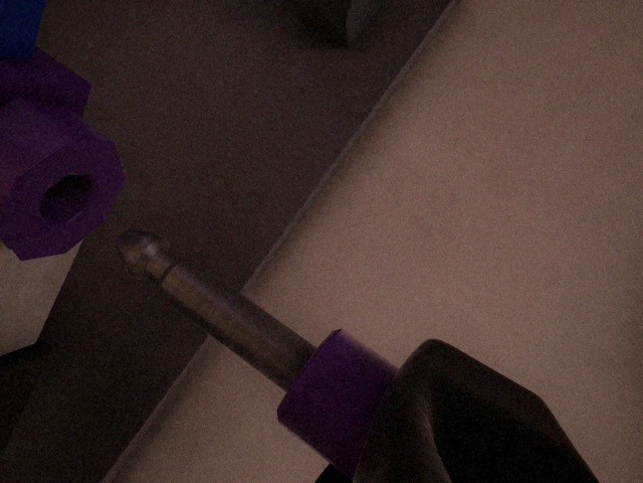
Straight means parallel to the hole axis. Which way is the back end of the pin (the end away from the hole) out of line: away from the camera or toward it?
Toward it
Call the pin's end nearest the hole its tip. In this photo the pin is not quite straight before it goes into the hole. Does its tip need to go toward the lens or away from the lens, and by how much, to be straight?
Toward the lens, 2°
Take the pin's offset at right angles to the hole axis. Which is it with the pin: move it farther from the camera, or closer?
Move it closer to the camera, 6 mm.
